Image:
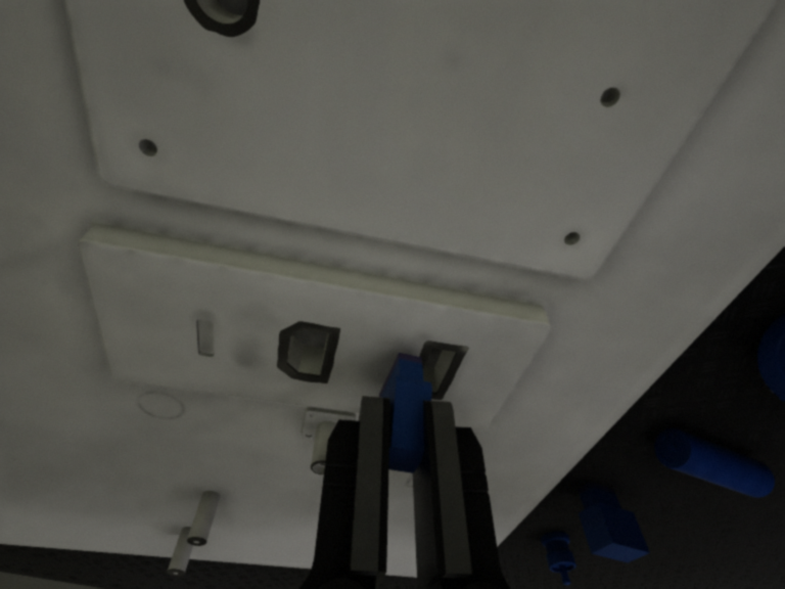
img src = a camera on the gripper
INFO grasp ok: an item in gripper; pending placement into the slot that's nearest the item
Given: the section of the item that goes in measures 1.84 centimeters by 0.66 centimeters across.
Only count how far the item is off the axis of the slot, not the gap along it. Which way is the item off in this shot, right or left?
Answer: It's off to the left.

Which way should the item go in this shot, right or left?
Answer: It should go right.

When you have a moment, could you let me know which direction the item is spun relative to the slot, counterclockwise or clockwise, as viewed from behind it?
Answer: Clockwise

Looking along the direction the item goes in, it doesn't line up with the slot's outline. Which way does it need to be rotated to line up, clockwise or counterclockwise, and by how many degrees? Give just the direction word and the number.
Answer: counterclockwise 4.5

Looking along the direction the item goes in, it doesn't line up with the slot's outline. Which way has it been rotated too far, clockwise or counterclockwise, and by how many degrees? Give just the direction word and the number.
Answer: clockwise 4.5

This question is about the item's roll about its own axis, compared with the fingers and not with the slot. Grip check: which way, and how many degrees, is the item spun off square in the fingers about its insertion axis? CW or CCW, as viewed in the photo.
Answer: CW 10.9°

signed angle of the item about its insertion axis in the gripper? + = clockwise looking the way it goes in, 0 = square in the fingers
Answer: +10.9°

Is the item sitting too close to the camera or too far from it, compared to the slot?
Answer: Too close

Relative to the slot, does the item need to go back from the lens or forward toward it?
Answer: Back from the lens, 2.8 mm.
